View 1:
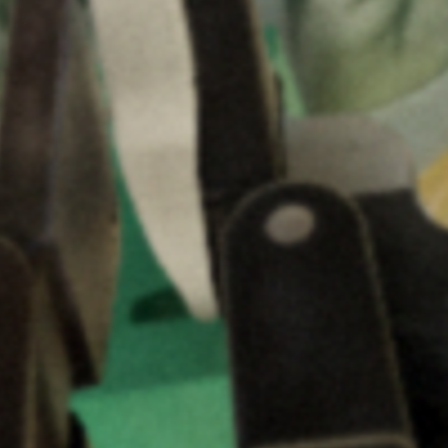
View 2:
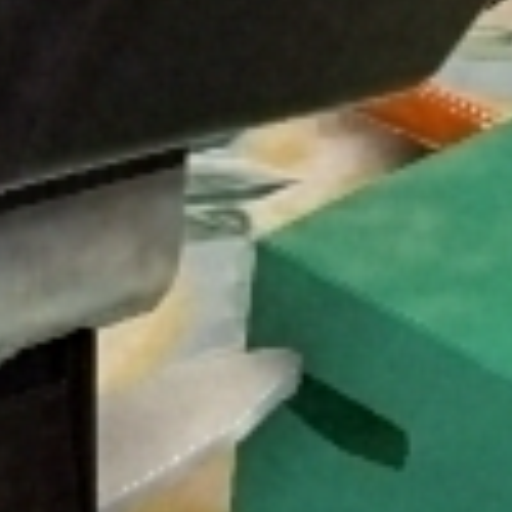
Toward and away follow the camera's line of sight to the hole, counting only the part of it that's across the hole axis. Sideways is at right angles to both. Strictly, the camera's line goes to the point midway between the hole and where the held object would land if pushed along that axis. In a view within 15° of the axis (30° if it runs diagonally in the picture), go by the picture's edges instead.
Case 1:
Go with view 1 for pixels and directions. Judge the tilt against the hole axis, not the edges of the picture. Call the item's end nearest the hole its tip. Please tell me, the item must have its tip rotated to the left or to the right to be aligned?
To the right.
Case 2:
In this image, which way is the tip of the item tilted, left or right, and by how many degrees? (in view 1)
Left, 7 degrees
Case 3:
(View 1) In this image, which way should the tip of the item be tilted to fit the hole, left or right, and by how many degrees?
Right, 7 degrees
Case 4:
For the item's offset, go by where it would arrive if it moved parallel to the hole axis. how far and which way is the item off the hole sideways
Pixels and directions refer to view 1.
3 mm right
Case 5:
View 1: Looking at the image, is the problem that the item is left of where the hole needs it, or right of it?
It's right of it.
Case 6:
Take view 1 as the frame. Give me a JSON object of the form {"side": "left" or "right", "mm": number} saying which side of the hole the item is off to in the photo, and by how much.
{"side": "right", "mm": 3}
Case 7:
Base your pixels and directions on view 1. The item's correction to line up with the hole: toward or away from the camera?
Away
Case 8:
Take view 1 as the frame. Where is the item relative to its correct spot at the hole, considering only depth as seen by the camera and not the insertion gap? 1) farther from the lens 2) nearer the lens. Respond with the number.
2
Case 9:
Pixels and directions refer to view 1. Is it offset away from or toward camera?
Toward
